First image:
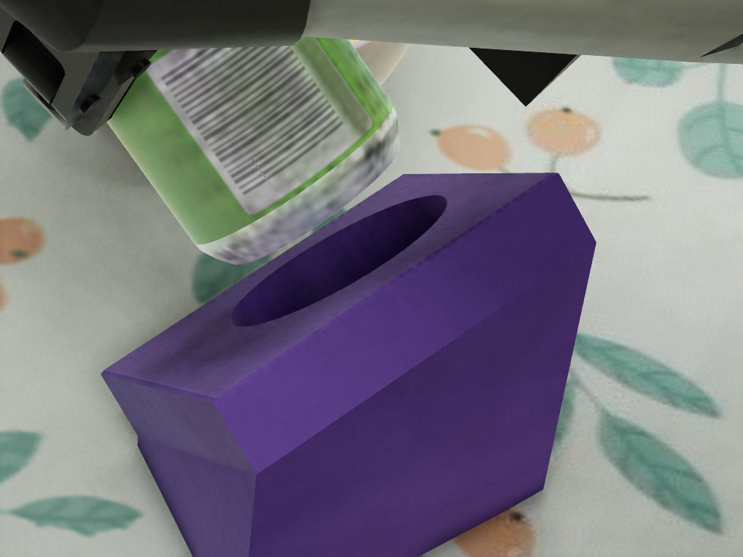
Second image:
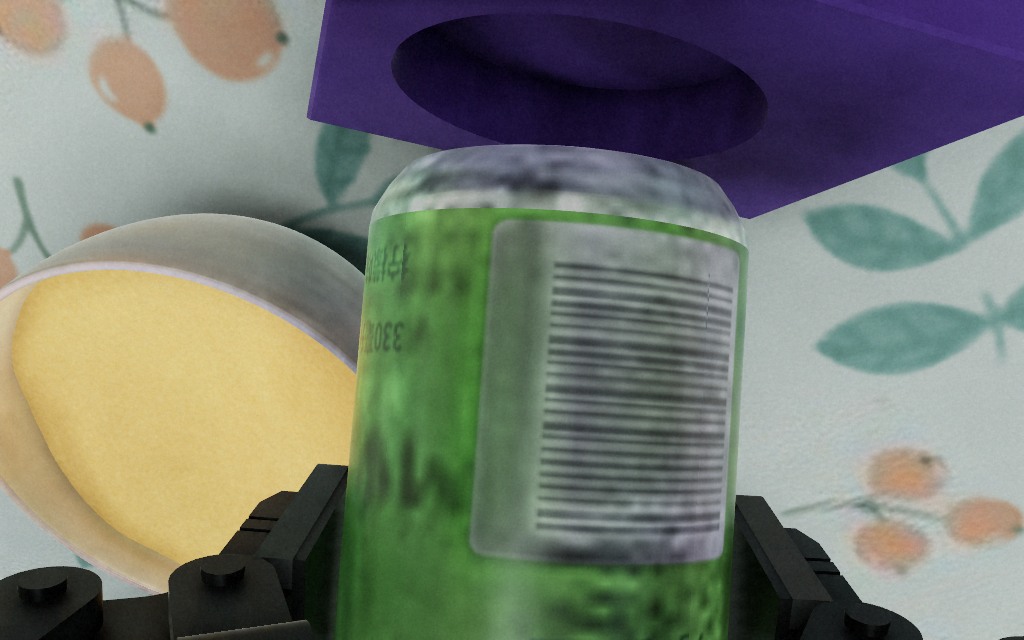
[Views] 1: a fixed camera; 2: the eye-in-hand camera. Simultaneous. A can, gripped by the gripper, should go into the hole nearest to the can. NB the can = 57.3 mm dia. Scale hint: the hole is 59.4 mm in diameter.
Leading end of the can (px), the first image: (315, 204)
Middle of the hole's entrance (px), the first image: (337, 259)
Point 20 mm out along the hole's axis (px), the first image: (297, 188)
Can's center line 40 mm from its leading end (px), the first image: (218, 66)
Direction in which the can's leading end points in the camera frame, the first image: [0.56, 0.80, 0.22]
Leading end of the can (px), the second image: (561, 185)
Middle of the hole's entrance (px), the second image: (576, 100)
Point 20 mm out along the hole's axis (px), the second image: (558, 222)
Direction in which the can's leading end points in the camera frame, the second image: [0.07, -0.99, 0.08]
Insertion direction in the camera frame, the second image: [0.15, -0.98, 0.13]
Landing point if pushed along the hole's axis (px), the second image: (575, 94)
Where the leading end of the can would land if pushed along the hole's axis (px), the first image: (345, 257)

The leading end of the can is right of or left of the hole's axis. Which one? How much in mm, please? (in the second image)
Left, 0.4 mm

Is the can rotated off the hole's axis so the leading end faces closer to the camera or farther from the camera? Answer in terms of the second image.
Closer

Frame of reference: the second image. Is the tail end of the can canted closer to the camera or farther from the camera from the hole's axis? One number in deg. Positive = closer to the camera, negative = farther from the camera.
-3

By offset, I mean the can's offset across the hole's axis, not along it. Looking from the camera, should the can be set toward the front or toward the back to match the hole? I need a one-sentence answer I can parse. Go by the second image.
It should be set toward the back.

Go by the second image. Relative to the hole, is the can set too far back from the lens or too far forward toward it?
Too far forward toward the lens, 2.8 mm.

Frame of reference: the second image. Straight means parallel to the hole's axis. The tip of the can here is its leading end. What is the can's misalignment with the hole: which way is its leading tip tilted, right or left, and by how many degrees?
Left, 4 degrees

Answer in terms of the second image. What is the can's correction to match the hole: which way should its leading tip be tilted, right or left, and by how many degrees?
Right, 4 degrees
